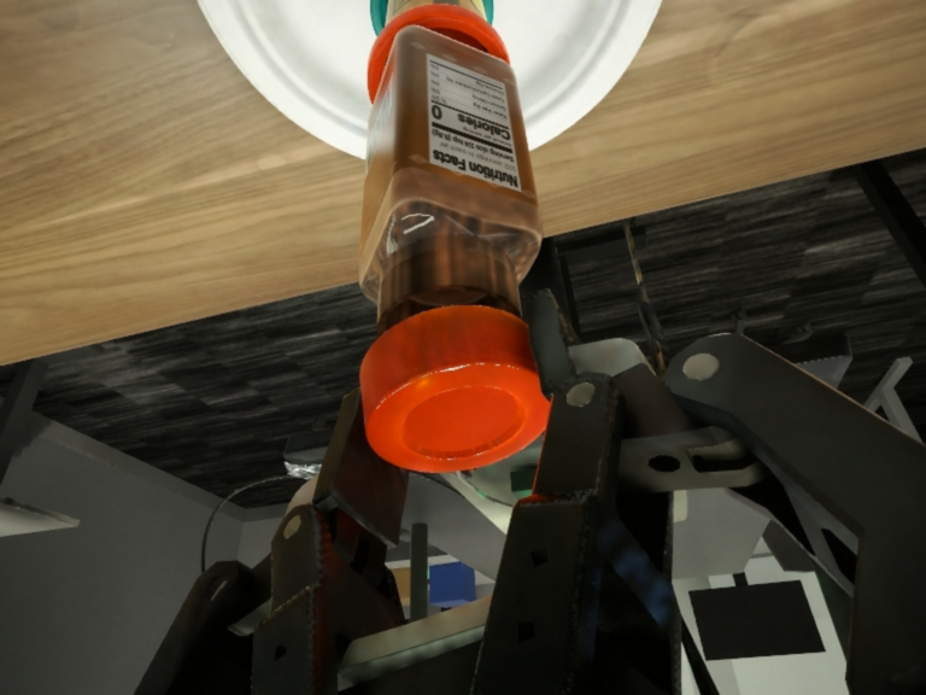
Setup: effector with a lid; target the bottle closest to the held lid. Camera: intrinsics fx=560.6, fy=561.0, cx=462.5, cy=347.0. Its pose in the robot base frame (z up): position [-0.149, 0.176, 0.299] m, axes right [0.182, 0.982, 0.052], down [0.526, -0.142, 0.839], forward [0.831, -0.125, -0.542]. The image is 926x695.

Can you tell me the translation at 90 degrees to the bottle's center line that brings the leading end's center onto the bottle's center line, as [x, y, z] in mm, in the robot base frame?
[0.0, 0.0, 0.0]
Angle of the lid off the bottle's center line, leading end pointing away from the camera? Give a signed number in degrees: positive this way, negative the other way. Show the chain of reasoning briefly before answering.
If it were straight, the lid would be seen about 59° from end-on
It's seen about 52° from end-on
Its tail end leans 59 - 52 = 7° nearer to the camera, so its leading end points further from the camera
Answer: 7
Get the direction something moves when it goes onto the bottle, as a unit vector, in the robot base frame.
[0.00, 0.00, -1.00]
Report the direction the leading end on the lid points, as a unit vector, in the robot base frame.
[0.11, -0.14, -0.98]
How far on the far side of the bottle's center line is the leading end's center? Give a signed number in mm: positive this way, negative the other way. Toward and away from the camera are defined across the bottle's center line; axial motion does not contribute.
0.0
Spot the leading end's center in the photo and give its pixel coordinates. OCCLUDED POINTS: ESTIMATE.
(451, 369)
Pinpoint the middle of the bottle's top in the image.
(450, 332)
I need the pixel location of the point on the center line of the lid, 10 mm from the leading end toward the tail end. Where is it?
(458, 403)
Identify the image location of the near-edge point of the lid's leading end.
(446, 305)
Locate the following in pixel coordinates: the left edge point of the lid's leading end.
(360, 383)
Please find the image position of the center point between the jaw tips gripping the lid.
(462, 363)
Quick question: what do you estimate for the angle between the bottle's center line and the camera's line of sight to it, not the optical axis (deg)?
56 degrees
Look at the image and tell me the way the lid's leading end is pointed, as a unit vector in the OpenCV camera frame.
[-0.17, -0.74, 0.64]
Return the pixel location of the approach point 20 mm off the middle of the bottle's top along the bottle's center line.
(453, 402)
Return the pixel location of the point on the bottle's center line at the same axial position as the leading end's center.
(452, 370)
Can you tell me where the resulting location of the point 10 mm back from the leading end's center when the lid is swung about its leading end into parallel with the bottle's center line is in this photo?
(453, 406)
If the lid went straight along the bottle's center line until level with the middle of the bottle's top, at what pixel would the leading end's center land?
(450, 332)
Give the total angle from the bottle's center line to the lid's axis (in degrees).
11 degrees
